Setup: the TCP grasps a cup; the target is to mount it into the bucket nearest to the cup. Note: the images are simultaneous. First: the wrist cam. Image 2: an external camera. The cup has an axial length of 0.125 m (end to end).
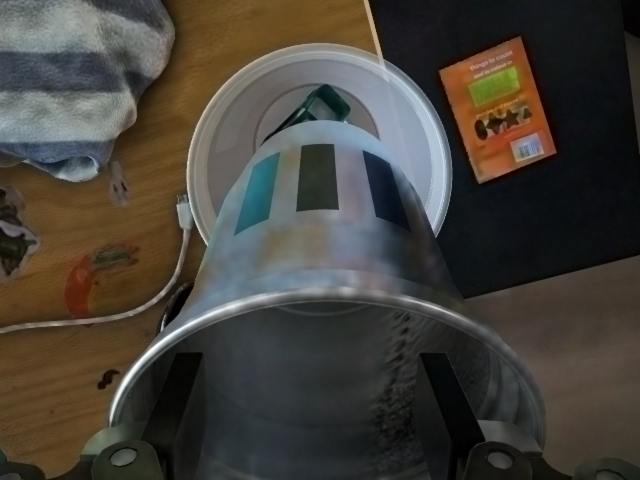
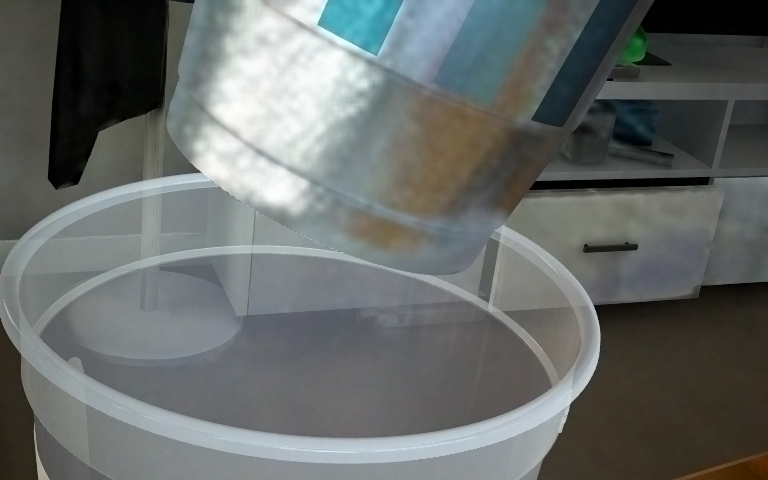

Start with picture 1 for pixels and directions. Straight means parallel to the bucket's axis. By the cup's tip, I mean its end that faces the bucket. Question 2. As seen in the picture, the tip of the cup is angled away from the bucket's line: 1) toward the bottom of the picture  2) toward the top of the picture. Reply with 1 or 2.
2

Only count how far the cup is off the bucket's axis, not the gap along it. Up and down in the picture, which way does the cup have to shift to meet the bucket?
Up

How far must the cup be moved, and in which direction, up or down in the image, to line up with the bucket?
1.4 mm up

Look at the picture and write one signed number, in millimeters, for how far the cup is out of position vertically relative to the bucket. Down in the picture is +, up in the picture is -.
+1.4 mm
